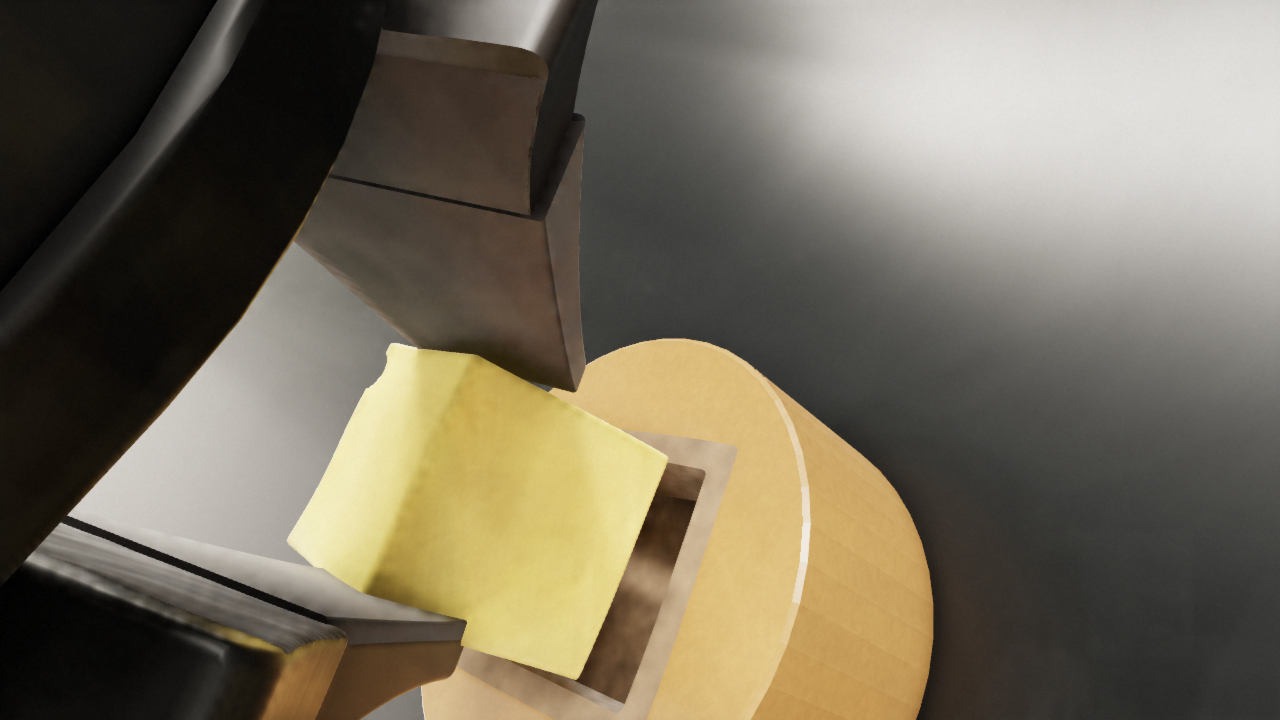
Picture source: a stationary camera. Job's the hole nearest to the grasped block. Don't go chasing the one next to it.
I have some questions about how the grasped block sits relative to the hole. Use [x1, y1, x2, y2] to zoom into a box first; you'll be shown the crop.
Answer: [330, 150, 900, 720]
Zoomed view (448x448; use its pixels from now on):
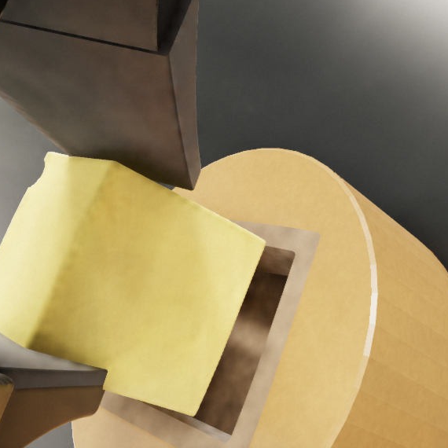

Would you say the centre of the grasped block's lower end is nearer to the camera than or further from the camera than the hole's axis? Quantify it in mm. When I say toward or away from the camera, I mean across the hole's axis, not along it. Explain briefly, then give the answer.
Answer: Leading end at (186, 306), hole at (200, 323)
Gap along the axis ≈ 4.2 mm
Pushed straight in, it lands at (200, 313)
Its miss has a component of 4.0 px further from the camera
Scale that way ≈ 3.24 px/mm
Offset = 4.0 / 3.24 = 1.2 mm
So: 1.2 mm further

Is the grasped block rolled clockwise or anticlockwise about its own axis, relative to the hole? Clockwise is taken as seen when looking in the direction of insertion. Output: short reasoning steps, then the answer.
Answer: Across its leading end, its midline runs from (151, 388) to (219, 228)
Matched to the hole, that would run from (154, 390) to (215, 227)
So it's rolled about 5° clockwise
So: clockwise

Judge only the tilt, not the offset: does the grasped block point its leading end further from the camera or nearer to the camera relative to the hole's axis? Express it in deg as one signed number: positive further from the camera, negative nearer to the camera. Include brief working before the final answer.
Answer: If it were straight, the grasped block would be seen about 51° from end-on
It's seen about 57° from end-on
Its back end leans 57 - 51 = 6° further from the camera, so its leading end points nearer to the camera
So: -6

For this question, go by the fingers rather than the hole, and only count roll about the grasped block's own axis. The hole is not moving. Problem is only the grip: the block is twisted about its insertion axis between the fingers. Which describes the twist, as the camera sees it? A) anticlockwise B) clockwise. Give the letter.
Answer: B

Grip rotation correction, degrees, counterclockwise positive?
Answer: +6°

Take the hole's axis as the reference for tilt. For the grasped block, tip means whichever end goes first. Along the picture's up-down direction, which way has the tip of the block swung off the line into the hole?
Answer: Upward

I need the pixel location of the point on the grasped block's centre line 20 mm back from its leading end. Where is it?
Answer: (102, 270)

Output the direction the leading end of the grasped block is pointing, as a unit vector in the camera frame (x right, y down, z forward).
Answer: [0.72, 0.44, 0.53]

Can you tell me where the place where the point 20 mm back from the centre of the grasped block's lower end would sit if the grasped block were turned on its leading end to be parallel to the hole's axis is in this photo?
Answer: (109, 269)
